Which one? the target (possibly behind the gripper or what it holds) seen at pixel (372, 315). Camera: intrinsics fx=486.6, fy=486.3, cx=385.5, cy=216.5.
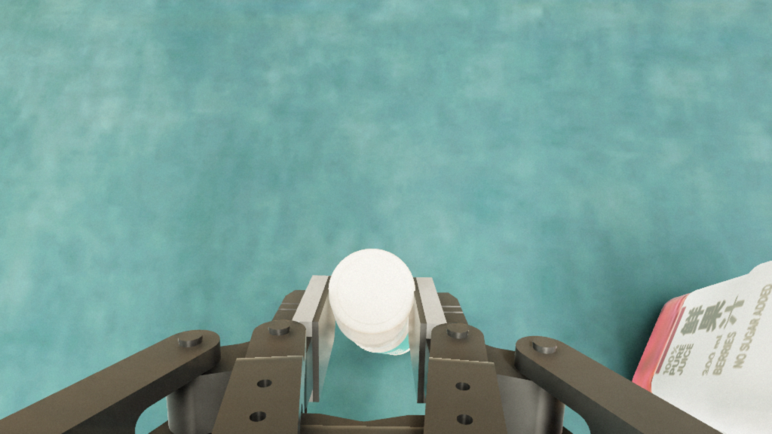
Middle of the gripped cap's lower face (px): [371, 307]
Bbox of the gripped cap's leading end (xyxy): [333, 271, 408, 346]
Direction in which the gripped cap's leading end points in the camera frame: [-0.03, 0.38, 0.93]
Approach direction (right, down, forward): [0.12, 0.29, 0.95]
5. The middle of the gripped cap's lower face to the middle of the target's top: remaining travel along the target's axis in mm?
Hard to tell from nearly end-on: about 0 to 17 mm. A side view would settle it.
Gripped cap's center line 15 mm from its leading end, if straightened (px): [364, 302]
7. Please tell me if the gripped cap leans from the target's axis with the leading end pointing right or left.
Left
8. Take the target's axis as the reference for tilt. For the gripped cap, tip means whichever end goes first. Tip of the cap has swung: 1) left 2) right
1
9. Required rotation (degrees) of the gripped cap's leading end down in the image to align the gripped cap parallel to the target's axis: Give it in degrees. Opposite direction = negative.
-5.4
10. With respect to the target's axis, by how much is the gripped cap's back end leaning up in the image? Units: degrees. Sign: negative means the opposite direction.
5.4
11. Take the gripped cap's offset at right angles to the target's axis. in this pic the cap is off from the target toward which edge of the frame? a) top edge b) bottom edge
a
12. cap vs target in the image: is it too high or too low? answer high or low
high
